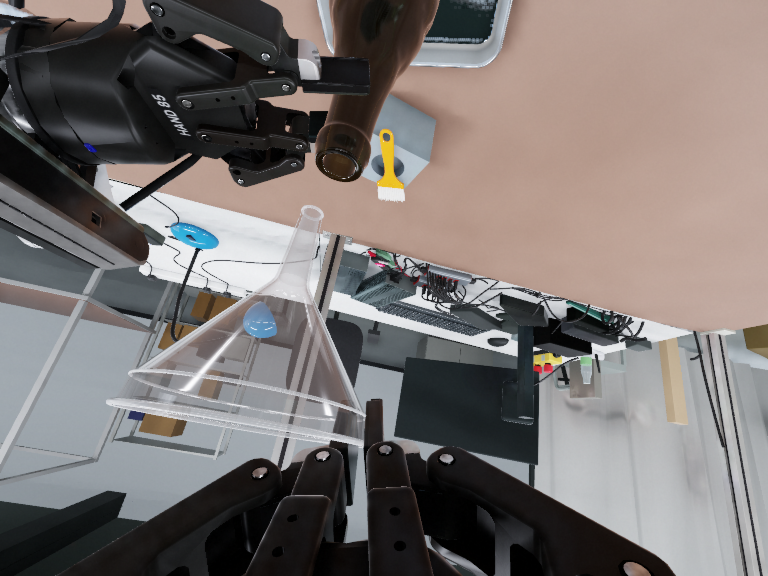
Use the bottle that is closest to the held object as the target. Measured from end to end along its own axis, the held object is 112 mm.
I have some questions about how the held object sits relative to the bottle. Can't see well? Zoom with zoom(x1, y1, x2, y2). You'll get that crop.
zoom(240, 140, 460, 360)
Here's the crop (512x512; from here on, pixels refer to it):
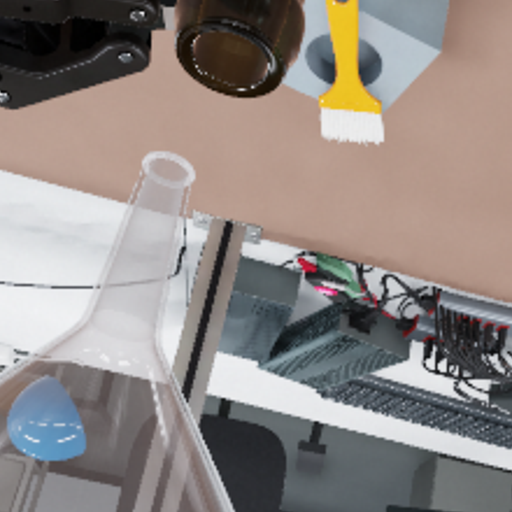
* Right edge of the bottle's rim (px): [267, 75]
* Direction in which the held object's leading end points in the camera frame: [0.15, -0.89, 0.44]
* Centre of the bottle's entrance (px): [229, 61]
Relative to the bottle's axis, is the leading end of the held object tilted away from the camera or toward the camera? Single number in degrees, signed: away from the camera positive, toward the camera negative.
5.4
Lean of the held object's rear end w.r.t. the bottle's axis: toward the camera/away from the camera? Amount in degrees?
Toward, 5.4°
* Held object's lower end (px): [169, 167]
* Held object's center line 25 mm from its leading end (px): [142, 256]
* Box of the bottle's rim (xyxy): [190, 32, 268, 88]
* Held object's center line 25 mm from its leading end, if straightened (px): [141, 260]
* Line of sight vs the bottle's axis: 52.0°
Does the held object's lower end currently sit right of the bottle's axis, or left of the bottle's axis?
Left
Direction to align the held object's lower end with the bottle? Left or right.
Right
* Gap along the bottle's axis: 34.4 mm
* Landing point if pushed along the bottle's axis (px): [203, 51]
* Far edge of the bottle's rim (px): [222, 85]
